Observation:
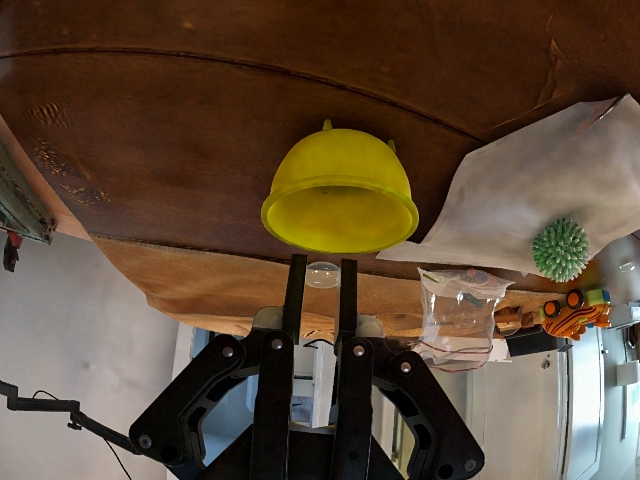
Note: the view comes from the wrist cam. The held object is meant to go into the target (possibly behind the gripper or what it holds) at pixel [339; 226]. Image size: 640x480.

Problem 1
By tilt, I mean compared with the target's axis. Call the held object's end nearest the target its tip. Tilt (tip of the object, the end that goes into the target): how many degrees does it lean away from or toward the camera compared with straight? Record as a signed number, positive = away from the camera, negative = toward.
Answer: 10°

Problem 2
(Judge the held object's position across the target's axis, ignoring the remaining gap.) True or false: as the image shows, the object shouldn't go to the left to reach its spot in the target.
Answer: True

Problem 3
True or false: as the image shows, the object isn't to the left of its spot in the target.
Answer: False

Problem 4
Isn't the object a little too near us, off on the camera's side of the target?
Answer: No

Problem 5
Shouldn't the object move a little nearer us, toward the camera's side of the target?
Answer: Yes
